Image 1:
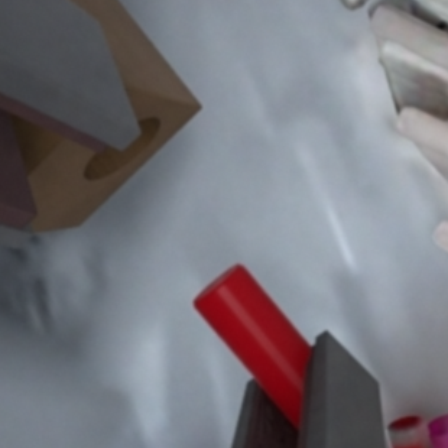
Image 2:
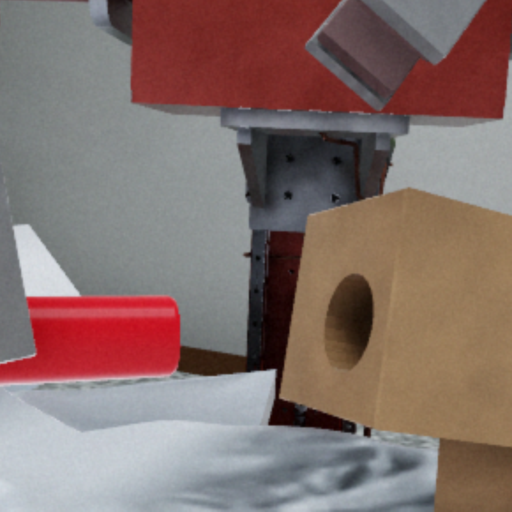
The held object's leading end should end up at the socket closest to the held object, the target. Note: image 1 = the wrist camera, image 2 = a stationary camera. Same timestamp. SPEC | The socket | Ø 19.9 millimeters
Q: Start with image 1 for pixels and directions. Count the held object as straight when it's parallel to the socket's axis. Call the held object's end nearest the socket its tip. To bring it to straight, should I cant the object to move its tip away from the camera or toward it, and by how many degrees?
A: Tip away from the camera, 11°

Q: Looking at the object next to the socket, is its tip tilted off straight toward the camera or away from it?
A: Its tip is tilted off toward the camera.

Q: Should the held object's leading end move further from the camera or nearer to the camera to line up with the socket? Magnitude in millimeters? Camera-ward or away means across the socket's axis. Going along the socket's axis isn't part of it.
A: nearer, 9.4 mm
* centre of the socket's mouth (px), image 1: [122, 149]
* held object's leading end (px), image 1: [215, 282]
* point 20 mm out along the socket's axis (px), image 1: [182, 224]
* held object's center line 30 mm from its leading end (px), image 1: [297, 379]
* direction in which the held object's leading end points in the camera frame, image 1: [-0.62, -0.75, -0.24]
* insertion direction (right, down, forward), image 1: [-0.62, -0.78, -0.05]
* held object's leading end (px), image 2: [172, 335]
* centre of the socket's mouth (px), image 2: [347, 322]
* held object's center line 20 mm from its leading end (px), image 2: [61, 338]
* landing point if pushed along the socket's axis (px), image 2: [329, 361]
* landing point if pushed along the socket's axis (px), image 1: [122, 166]

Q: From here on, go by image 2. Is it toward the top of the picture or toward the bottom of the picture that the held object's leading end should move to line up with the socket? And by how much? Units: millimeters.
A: up, 8.3 mm

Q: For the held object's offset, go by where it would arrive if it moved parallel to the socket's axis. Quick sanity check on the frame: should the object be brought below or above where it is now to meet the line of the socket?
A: Above

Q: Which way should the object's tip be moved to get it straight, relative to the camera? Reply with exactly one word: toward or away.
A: away
